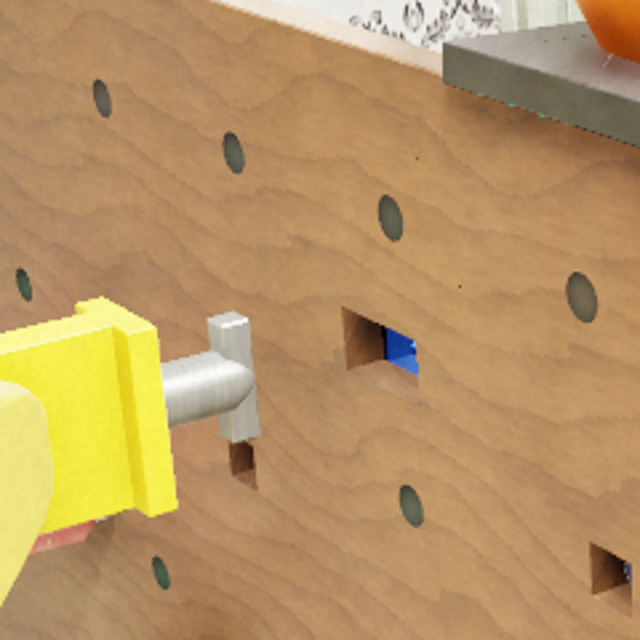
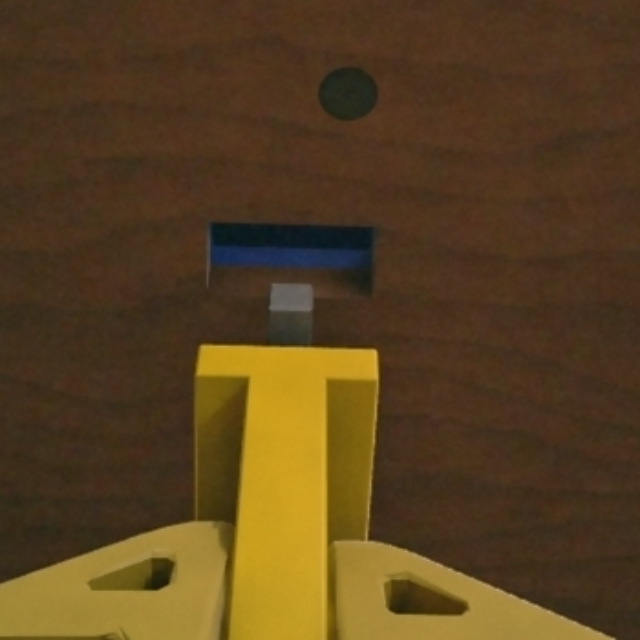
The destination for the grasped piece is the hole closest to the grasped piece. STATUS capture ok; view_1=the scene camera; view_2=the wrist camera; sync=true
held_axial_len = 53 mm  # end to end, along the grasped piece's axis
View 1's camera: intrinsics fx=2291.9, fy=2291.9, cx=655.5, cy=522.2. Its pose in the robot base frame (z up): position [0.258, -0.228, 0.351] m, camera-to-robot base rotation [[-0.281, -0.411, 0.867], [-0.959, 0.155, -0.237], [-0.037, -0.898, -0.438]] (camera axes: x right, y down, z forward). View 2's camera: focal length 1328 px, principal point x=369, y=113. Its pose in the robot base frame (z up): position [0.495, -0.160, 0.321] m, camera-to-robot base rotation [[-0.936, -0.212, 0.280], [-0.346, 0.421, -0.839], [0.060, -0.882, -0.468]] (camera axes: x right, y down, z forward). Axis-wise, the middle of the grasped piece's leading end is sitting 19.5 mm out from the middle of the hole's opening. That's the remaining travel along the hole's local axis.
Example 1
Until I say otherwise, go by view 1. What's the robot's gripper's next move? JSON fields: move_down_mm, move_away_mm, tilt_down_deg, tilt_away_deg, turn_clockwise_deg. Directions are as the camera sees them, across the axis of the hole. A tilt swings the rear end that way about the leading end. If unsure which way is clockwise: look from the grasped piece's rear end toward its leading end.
{"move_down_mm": 2.3, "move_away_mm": 0.8, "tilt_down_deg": 0, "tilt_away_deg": -1, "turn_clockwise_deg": 0}
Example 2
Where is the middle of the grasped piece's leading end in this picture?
x=248, y=374
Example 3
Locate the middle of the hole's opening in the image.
x=380, y=355
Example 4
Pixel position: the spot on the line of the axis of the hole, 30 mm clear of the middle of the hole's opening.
x=176, y=413
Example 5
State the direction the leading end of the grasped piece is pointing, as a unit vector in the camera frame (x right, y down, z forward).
[0.79, -0.27, 0.55]
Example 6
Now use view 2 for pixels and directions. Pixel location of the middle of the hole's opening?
x=291, y=261
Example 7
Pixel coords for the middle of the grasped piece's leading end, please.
x=288, y=354
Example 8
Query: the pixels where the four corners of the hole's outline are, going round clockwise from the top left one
x=207, y=222, x=377, y=227, x=372, y=297, x=207, y=293
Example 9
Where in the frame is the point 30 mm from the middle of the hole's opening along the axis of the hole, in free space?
x=287, y=451
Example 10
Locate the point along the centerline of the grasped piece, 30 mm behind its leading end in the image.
x=278, y=607
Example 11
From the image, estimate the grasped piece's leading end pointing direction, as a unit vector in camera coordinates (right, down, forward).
[-0.03, -0.45, 0.89]
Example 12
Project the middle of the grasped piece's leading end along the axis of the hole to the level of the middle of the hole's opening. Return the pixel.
x=291, y=241
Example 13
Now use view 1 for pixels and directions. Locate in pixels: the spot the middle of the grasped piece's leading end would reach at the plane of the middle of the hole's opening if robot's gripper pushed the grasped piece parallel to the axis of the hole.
x=378, y=338
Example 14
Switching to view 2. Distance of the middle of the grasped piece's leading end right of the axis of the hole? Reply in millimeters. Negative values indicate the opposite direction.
-0.1
